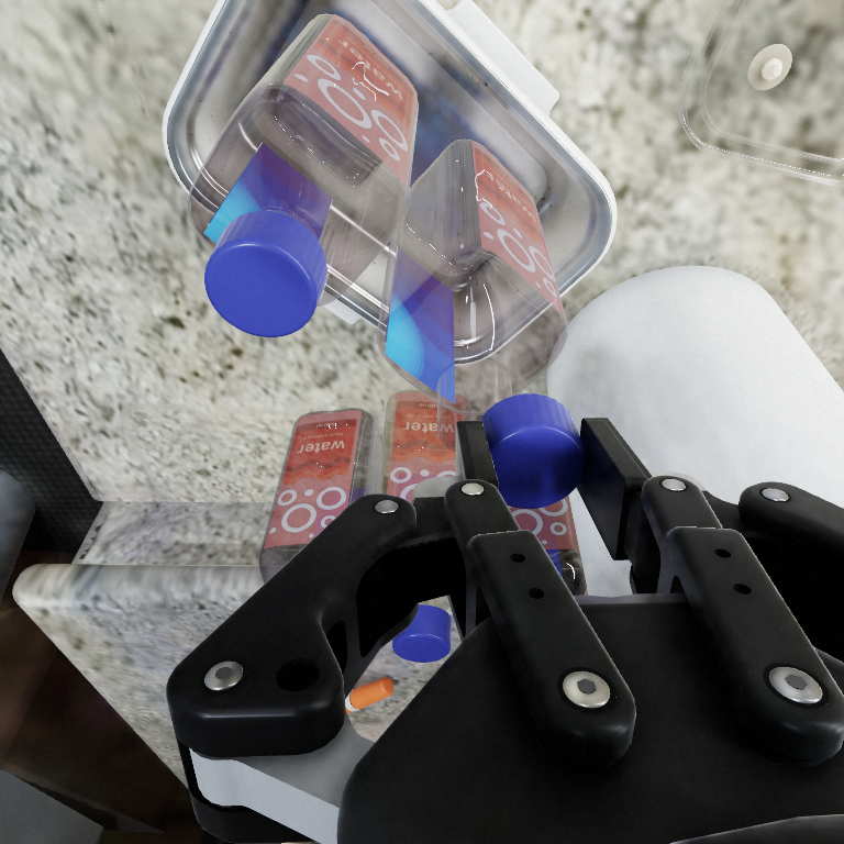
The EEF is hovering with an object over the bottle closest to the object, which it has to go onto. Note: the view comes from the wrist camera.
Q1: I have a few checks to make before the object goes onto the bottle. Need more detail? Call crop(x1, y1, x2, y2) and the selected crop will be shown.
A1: crop(380, 290, 690, 600)
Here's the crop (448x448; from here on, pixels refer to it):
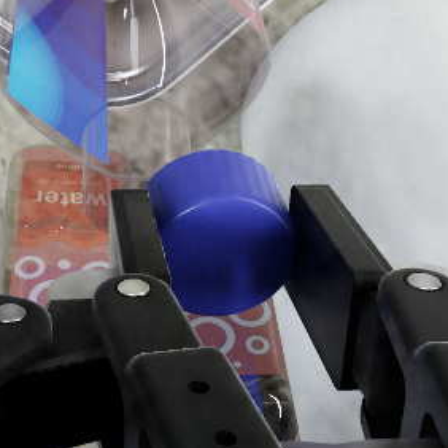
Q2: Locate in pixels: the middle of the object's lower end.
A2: x=208, y=213
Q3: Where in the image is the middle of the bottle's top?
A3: x=139, y=200
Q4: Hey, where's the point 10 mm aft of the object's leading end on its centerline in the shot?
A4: x=216, y=241
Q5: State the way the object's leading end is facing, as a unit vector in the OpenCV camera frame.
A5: [-0.01, -0.54, 0.84]
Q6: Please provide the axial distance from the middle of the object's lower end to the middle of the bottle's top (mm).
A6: 10
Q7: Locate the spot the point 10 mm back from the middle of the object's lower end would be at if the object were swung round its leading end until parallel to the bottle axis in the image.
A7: x=213, y=247
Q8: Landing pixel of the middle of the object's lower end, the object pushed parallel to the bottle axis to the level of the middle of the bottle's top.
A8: x=204, y=180
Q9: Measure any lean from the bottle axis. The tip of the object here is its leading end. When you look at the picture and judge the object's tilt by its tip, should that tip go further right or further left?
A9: The tip should go further right.
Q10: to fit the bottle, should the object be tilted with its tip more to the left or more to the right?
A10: right
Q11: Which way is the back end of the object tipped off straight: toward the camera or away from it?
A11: The back end is tipped toward the camera.
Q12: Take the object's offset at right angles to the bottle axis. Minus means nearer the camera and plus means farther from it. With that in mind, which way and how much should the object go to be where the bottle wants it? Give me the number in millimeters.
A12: +4 mm
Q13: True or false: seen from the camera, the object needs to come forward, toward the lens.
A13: False
